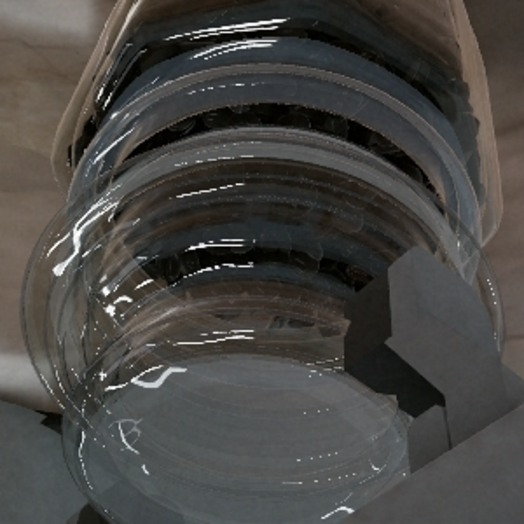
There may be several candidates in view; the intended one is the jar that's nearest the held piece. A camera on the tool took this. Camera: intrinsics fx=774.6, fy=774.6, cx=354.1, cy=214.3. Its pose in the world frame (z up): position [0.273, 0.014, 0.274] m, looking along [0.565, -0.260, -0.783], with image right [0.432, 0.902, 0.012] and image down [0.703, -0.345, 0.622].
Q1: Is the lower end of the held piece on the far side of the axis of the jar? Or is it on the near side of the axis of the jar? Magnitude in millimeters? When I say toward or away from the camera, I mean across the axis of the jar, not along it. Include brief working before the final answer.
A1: Leading end at (273, 290), jar at (275, 262)
Gap along the axis ≈ 13.9 mm
Pushed straight in, it lands at (277, 248)
Its miss has a component of 14.2 px to the near side
Scale that way ≈ 3.25 px/mm
Offset = 14.2 / 3.25 = 4.4 mm
Answer: near side, 4.4 mm
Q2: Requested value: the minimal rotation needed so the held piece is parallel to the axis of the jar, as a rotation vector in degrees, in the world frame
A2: [2, 4, 0]
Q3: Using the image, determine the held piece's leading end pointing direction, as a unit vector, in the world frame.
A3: [0.08, -0.03, -1.00]
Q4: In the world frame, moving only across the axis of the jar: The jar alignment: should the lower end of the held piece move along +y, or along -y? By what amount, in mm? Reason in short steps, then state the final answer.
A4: Move right ≈ 0.0 mm, along [0.55, 0.83, 0.00]
Move to the far side ≈ 4.4 mm, along [0.83, -0.55, 0.00]
y: 0.0 × 0.83 + 4.4 × -0.55 = -2.4 mm
Answer: -y, 2.4 mm
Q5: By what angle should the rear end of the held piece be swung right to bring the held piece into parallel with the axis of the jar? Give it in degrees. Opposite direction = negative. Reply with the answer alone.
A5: 1
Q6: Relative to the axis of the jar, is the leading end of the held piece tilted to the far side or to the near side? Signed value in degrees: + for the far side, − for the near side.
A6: 5
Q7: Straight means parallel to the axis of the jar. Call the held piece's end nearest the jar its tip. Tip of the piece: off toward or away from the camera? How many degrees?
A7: Away, 5°
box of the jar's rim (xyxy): [88, 103, 457, 380]
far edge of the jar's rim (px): (264, 380)
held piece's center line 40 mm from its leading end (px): (254, 438)
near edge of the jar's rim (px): (291, 104)
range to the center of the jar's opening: 18.1 cm
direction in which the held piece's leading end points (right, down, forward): [-0.01, -0.56, 0.83]
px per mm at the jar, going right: 4.3
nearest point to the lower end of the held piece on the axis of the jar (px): (271, 304)
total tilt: 5 degrees
